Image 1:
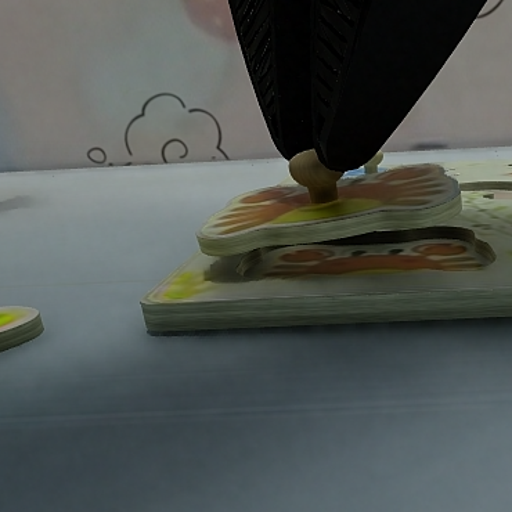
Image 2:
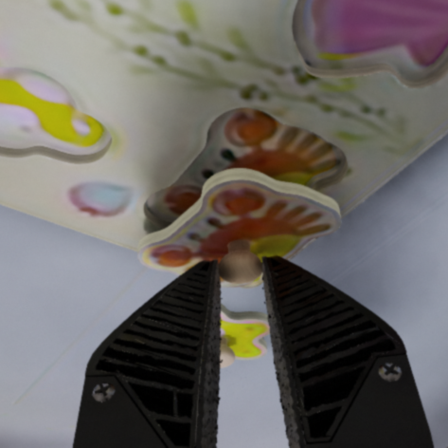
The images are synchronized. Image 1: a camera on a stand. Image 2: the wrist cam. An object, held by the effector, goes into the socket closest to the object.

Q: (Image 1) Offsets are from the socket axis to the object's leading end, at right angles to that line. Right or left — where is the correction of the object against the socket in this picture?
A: Right
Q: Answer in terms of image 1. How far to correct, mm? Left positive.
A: -7.6 mm
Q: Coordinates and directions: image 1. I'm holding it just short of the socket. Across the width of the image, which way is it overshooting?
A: To the left.
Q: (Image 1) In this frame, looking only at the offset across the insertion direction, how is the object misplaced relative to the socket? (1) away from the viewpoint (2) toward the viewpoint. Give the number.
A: 2
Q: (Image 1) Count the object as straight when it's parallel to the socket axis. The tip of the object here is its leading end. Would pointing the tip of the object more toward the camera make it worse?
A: No
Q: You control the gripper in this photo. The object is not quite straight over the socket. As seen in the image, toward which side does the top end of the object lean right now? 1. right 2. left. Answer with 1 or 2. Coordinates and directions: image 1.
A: 2
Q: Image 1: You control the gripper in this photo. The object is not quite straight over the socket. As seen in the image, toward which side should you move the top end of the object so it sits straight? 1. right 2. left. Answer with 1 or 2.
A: 1
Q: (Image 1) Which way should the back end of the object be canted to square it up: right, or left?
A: It should be canted right.
